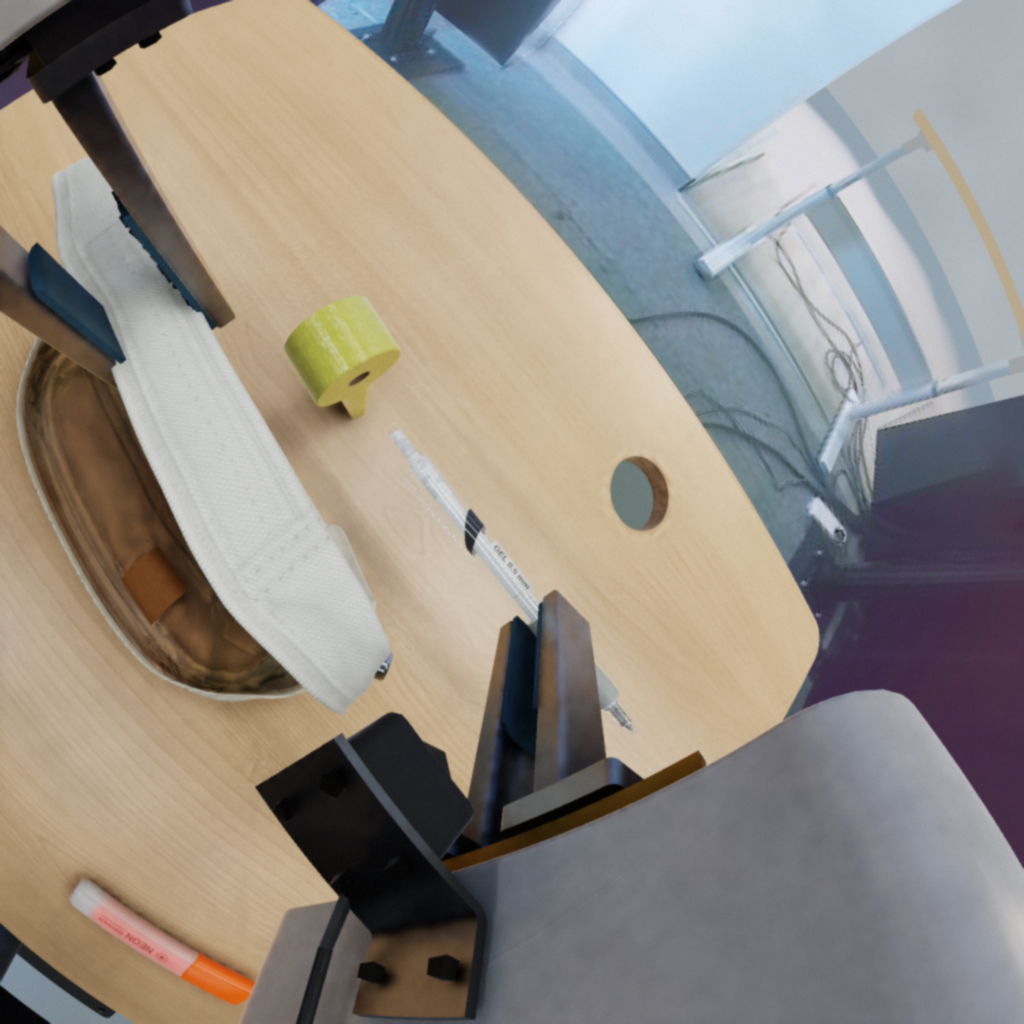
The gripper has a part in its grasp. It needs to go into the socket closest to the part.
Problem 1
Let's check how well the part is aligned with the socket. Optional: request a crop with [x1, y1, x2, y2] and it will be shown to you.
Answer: [300, 330, 490, 520]
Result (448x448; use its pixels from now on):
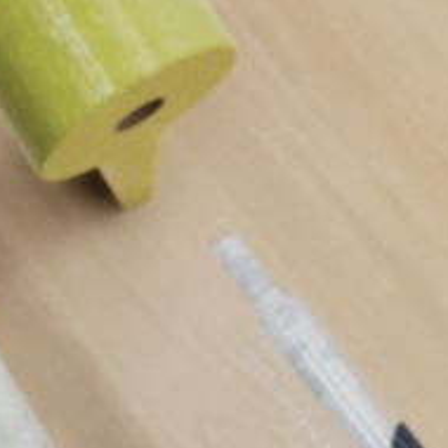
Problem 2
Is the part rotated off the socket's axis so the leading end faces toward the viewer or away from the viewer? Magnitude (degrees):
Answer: 12° away
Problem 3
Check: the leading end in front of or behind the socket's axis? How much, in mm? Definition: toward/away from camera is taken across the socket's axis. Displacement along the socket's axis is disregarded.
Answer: 2.5 mm in front
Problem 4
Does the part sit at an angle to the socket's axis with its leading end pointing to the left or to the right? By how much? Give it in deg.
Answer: 4° left
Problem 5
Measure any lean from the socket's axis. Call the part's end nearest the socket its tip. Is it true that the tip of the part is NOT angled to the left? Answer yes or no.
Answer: no
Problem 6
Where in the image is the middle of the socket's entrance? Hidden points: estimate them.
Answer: (140, 114)
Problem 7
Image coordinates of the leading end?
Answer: (212, 228)
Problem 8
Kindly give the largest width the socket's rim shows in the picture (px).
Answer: 56
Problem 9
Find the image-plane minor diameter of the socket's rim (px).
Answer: 13
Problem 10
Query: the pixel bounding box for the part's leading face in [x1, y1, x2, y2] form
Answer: [198, 216, 227, 240]
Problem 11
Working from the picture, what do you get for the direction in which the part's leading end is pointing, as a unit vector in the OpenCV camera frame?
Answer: [-0.62, -0.78, 0.05]
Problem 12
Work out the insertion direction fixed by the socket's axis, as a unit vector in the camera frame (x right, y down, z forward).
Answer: [-0.54, -0.83, -0.15]
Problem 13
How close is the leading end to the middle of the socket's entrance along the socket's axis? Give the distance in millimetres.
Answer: 22.7 mm
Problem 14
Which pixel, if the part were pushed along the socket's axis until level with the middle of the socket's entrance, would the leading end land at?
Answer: (138, 111)
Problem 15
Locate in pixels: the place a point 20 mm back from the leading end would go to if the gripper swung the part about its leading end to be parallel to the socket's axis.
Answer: (281, 334)
